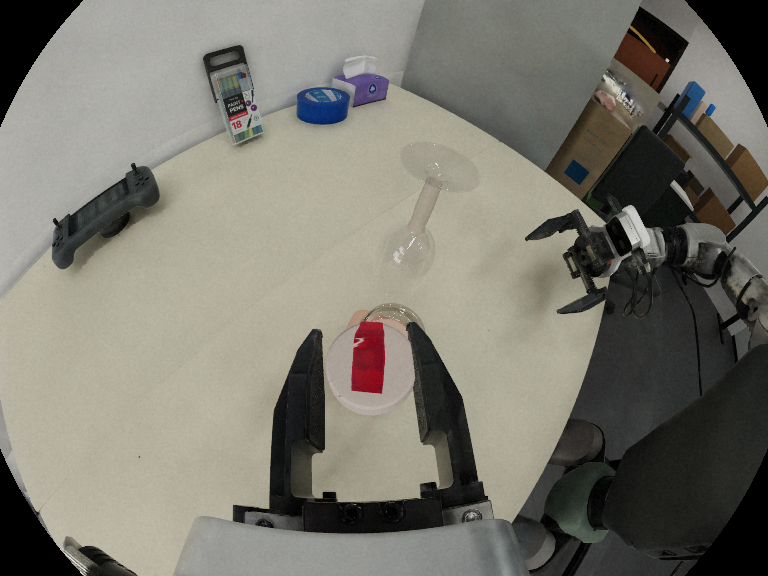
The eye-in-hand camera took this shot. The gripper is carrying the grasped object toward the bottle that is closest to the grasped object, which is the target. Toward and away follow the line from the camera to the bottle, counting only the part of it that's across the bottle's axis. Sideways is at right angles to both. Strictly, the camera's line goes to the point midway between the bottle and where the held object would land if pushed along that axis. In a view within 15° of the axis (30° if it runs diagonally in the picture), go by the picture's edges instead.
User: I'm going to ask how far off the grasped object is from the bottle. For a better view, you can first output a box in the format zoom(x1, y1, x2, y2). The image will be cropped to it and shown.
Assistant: zoom(240, 230, 500, 490)
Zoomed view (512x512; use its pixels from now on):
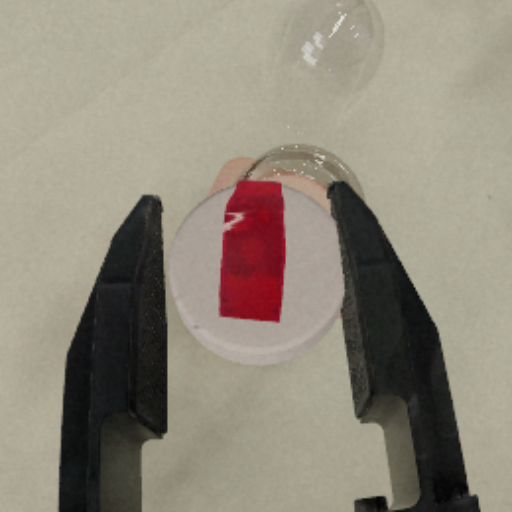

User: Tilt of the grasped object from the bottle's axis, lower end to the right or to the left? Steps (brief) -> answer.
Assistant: Lower end at [259, 279]
10 mm back along its center line: [258, 268]
If it were straight, that would be at [266, 268]
The difference has a component of 6.9 px to the left
At about 4.66 px/mm, that's 6.9 / 4.66 = 1.5 mm
Its upper end leans asin(1.5 / 10) = 9° that way, so its lower end points to the right
=> right

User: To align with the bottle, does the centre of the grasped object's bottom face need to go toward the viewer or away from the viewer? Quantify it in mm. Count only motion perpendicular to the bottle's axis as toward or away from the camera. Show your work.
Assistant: Lower end at [259, 279], bottle at [304, 201]
Gap along the axis ≈ 10.4 mm
Pushed straight on, it lands at [253, 289]
Its miss has a component of 101.5 px toward the viewer
Scale that way ≈ 3.62 px/mm
Offset = 101.5 / 3.62 = 28.0 mm
=> away, 28.0 mm

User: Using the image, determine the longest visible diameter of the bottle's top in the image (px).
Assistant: 131 px

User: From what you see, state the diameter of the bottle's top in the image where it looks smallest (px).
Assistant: 118 px

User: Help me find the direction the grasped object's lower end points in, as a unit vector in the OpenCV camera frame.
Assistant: [-0.01, 0.51, 0.86]

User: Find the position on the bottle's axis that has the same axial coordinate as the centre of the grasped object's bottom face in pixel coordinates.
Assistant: [313, 186]
